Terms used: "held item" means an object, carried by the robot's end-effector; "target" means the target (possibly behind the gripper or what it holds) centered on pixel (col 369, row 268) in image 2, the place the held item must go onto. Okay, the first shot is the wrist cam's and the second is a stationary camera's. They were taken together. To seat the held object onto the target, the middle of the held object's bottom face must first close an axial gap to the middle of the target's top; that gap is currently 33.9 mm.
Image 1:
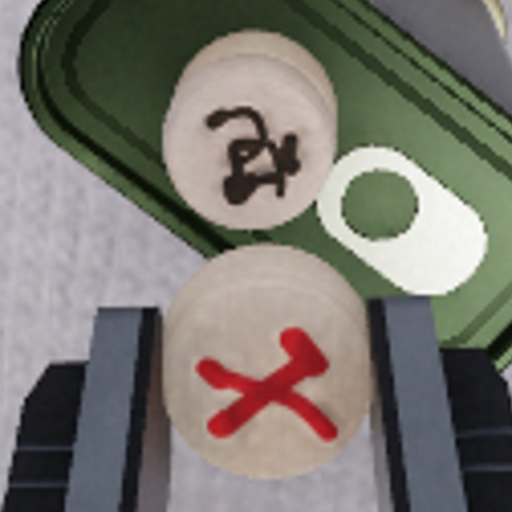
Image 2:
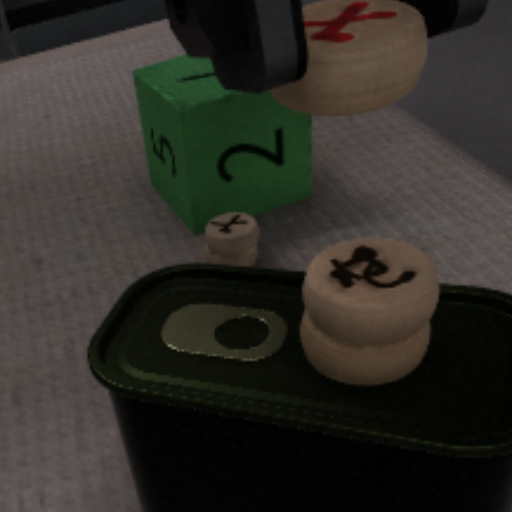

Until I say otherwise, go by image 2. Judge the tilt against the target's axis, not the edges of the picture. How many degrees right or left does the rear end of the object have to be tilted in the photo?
2° left.
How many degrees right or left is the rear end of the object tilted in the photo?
2° right.
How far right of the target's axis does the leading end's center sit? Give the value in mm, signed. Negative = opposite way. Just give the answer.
-5
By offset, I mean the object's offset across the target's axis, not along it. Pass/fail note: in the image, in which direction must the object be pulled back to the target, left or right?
Right
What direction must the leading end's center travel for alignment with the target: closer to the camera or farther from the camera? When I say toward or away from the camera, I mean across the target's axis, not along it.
Closer
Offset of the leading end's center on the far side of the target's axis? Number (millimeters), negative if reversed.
4
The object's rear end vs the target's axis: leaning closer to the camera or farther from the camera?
Closer
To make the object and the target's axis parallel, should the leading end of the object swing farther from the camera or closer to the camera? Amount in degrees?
Closer, 4°
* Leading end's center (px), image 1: [267, 336]
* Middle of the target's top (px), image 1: [248, 156]
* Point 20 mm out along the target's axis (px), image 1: [245, 228]
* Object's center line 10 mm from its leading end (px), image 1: [266, 383]
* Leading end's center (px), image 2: [342, 85]
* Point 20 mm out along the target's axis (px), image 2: [373, 170]
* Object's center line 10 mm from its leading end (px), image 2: [344, 23]
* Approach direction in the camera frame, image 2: [0.19, 0.75, 0.63]
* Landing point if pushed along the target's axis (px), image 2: [341, 257]
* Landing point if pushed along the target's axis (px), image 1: [268, 195]
